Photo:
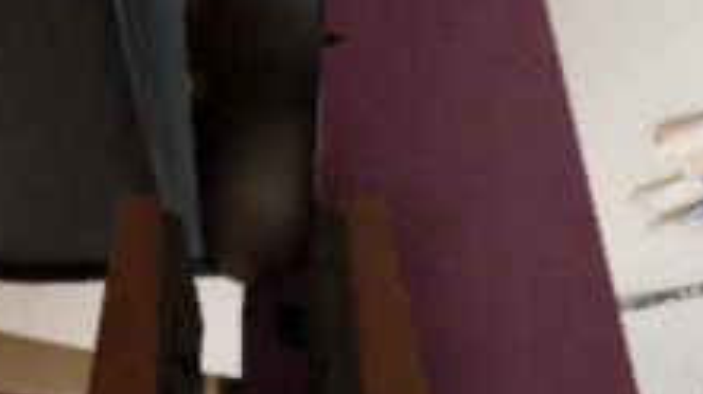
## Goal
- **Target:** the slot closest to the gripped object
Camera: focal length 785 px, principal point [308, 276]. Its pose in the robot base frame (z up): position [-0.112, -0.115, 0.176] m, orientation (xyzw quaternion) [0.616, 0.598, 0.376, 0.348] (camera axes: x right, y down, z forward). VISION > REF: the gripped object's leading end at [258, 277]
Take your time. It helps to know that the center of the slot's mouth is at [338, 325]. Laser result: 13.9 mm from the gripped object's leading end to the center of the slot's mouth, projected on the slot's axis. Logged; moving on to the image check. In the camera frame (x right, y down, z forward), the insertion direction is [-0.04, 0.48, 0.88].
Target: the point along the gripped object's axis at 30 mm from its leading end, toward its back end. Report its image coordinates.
[255, 64]
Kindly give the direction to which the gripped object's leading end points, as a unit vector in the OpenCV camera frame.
[-0.04, 0.65, 0.76]
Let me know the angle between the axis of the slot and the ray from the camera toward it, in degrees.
25°
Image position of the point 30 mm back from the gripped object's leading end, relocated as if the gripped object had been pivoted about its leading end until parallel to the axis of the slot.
[254, 112]
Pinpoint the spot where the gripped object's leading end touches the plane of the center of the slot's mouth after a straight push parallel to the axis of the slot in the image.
[259, 326]
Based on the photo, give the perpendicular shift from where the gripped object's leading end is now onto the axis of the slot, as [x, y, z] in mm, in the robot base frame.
[0.5, 10.7, 0.1]
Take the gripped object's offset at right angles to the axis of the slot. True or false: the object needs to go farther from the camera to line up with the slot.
True
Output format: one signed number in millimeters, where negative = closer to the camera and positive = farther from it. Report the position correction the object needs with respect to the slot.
1.1
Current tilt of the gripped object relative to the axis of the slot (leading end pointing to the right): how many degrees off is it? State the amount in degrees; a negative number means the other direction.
+1
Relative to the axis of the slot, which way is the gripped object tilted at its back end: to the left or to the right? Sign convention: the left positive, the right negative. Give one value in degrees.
+1
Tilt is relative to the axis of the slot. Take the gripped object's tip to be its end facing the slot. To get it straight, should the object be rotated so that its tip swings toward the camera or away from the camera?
Away from the camera
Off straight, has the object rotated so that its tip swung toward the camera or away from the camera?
Toward the camera
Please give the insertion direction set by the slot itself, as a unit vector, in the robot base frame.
[1.00, -0.05, 0.00]
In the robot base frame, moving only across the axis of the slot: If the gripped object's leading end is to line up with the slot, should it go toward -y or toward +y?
+y
